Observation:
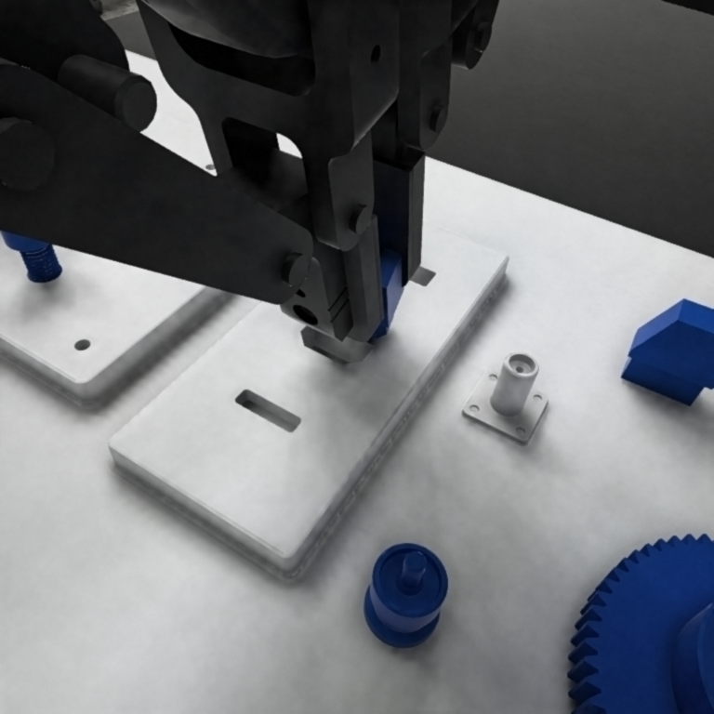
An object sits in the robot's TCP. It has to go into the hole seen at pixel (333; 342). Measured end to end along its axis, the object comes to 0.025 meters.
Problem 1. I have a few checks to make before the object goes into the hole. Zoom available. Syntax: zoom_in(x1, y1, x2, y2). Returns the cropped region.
zoom_in(240, 240, 440, 440)
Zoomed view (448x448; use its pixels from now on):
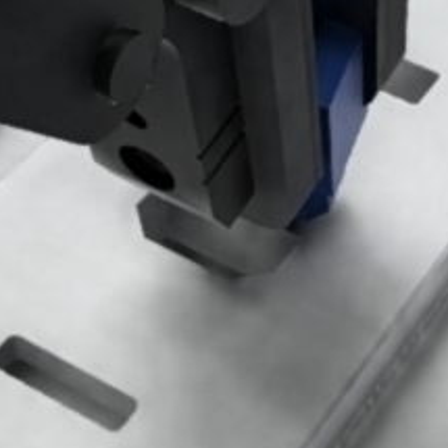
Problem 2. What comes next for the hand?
Tilt the object's rear end 7° right and 12° away from the camera, pivoting on its leading end. Shift the object 6.3 mm left and 7.4 mm toward the camera. Then push it straight in.
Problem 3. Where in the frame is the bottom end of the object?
(267, 181)
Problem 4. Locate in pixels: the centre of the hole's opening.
(210, 230)
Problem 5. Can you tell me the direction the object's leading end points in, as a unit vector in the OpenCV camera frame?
[0.07, 0.52, 0.85]
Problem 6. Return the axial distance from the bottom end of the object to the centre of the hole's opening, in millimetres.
1.5 mm
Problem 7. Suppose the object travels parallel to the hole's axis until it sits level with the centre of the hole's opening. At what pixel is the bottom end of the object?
(267, 189)
